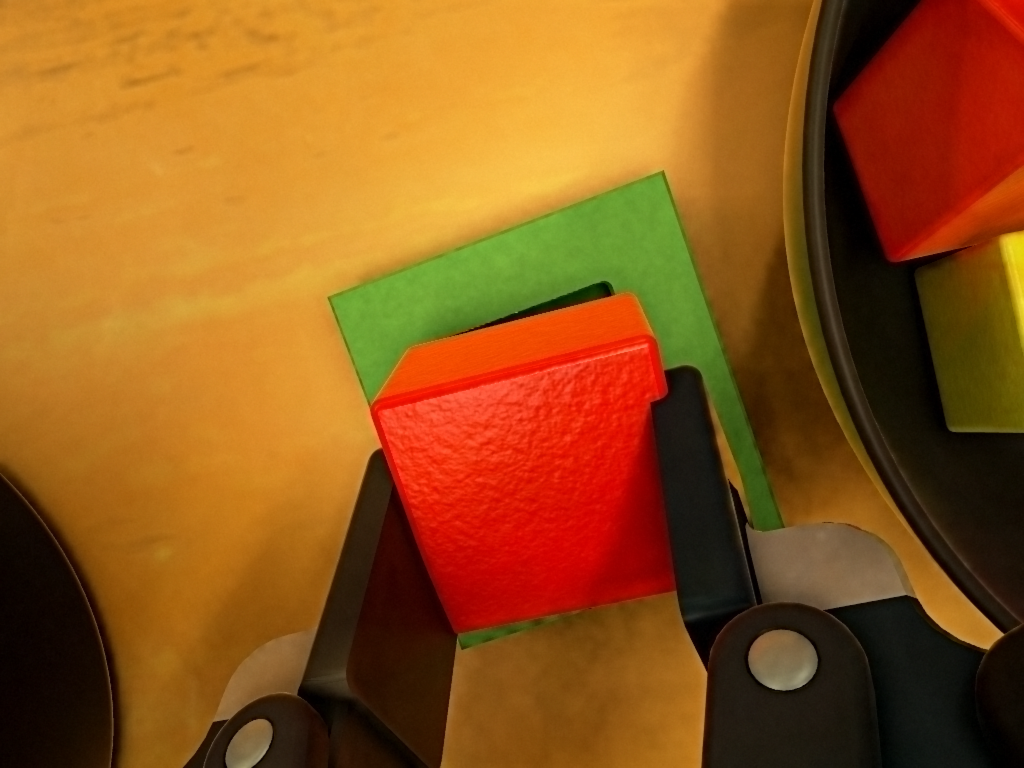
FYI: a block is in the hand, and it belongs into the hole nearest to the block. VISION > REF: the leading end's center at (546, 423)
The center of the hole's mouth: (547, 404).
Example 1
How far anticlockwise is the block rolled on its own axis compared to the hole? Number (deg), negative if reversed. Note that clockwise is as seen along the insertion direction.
-5
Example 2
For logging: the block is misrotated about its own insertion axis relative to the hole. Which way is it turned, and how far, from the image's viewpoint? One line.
clockwise 5 degrees
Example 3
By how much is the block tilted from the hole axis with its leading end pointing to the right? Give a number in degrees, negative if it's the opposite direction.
0
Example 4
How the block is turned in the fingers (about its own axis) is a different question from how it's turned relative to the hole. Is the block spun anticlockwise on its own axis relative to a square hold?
no
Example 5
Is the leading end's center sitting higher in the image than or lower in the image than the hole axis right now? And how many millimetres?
lower, 0.1 mm
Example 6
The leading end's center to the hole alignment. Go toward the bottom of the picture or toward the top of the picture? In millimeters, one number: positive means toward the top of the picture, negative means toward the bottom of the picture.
0.1
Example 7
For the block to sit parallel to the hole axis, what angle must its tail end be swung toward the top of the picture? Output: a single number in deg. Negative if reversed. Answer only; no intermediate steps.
13
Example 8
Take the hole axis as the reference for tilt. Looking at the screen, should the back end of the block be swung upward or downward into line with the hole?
upward
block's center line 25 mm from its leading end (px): (543, 498)
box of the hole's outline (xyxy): [422, 278, 673, 524]
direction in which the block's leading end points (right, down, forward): [0.06, -0.33, 0.94]
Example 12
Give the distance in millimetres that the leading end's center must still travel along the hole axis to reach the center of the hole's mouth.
Hard to tell when looking along the axis: about 15 to 30 mm. A look from the side would settle it.
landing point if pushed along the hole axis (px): (548, 404)
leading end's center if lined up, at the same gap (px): (545, 423)
